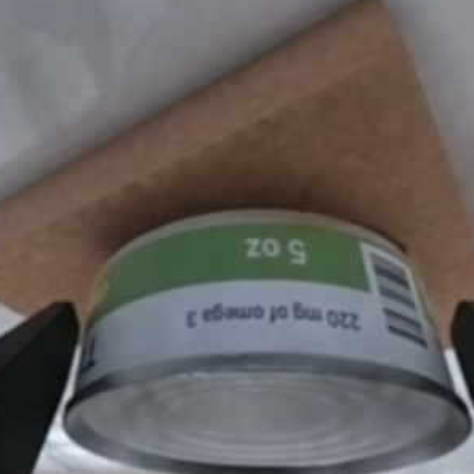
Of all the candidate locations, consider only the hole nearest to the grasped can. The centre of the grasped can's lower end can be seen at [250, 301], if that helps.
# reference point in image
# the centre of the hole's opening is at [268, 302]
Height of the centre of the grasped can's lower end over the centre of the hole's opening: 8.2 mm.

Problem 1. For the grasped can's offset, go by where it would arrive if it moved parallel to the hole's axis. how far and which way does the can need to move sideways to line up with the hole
5.2 mm right
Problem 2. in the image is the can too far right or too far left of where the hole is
too far left
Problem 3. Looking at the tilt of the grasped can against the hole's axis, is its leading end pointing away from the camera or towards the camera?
Towards
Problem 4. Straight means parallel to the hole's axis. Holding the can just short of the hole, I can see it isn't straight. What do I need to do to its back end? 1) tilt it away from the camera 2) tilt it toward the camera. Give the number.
2
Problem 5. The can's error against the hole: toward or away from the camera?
Toward
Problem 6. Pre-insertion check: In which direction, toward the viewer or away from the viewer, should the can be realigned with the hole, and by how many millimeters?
Away from the viewer, 15.4 mm
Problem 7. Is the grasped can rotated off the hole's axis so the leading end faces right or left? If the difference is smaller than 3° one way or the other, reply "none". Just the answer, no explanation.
none
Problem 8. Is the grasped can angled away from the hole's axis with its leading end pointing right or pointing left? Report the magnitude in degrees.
Right, 1°
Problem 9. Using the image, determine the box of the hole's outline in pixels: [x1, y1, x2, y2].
[127, 210, 421, 361]
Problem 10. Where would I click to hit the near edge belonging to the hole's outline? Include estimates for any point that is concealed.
[263, 210]
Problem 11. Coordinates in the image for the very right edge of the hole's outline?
[418, 294]
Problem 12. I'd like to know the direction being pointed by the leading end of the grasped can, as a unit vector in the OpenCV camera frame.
[0.04, -0.78, 0.63]
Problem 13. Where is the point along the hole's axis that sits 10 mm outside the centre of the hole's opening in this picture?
[271, 333]
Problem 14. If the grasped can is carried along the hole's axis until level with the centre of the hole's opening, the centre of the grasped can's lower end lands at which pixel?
[248, 275]
